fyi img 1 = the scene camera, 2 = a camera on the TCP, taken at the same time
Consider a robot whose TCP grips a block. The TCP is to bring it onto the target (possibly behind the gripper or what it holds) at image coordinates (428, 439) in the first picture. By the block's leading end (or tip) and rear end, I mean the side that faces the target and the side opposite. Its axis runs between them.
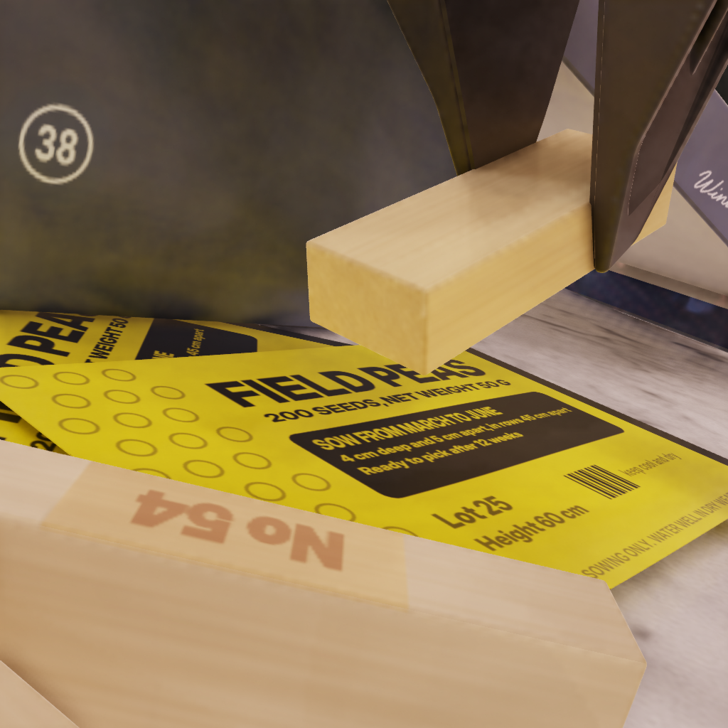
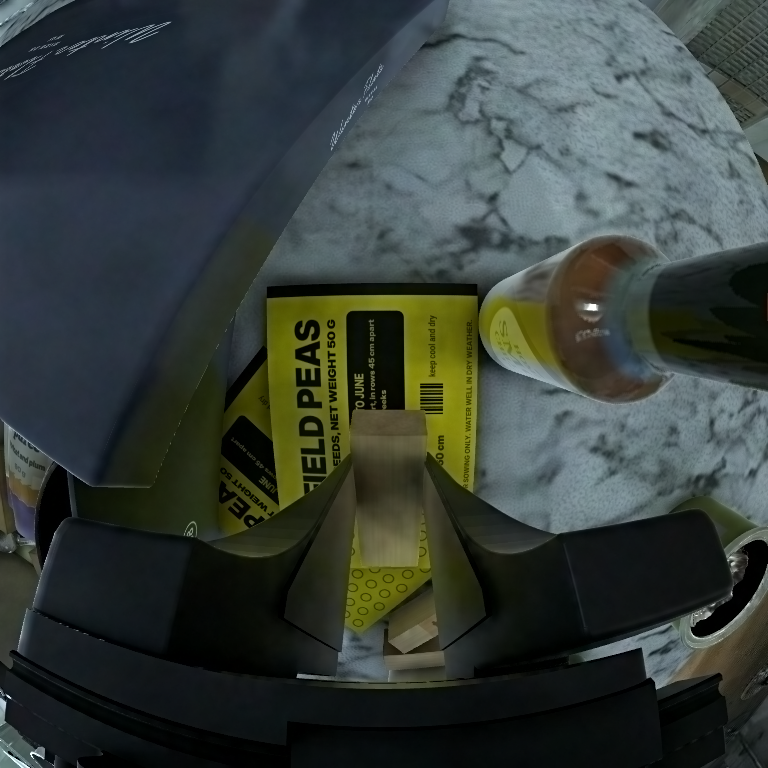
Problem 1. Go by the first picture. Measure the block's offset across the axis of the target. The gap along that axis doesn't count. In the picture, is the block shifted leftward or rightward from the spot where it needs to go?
It's shifted rightward.
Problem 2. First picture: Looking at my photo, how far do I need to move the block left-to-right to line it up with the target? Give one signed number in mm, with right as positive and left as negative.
-4.9 mm
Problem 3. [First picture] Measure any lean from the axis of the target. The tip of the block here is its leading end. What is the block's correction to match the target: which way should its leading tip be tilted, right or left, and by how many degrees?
Left, 11 degrees
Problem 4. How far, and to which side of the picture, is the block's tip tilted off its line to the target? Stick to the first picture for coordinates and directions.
11° to the right
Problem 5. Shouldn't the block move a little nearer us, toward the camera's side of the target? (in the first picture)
No
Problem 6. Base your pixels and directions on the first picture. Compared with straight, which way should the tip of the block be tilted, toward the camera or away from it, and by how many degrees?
Toward the camera, 20°
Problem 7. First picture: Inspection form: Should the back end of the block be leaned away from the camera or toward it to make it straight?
The back end should be leaned 20° away from the camera.
